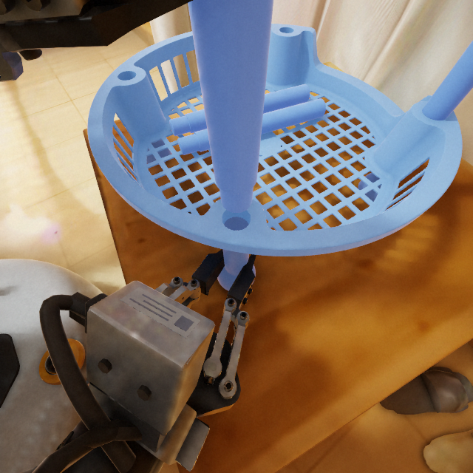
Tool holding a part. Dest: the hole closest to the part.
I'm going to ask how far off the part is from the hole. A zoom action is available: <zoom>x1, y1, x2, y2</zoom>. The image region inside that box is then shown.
<zoom>140, 90, 330, 280</zoom>
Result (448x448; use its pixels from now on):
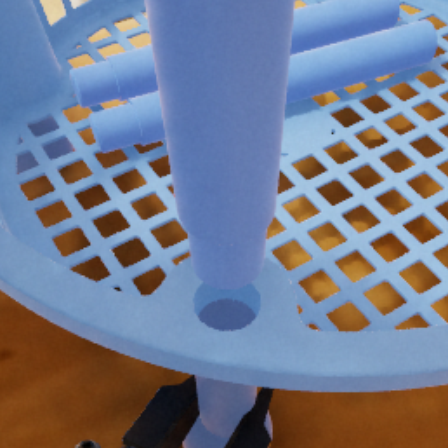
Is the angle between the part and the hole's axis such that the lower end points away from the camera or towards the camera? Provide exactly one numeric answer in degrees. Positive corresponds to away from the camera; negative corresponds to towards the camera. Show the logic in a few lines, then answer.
If it were straight, the part would be seen about 39° from end-on
It's seen about 36° from end-on
Its rear end leans 39 - 36 = 3° towards the camera, so its lower end points away from the camera
Final answer: 3
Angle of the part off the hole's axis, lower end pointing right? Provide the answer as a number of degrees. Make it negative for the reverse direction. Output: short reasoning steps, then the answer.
Lower end at (228, 261)
50 mm back along its center line: (222, 79)
If it were straight, that would be at (228, 69)
The difference has a component of 6.2 px left
At about 6.09 px/mm, that's 6.2 / 6.09 = 1.0 mm
Its rear end leans asin(1.0 / 50) = 1° that way, so its lower end points right
Final answer: 1
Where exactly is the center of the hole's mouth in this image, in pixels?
(227, 301)
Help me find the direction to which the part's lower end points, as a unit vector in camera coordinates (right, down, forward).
[0.02, 0.45, 0.89]
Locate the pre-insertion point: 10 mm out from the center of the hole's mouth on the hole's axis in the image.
(227, 280)
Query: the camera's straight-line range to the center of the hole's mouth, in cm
14.8 cm
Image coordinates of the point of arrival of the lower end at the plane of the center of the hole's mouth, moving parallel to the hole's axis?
(227, 303)
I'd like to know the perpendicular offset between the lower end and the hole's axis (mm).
0.6
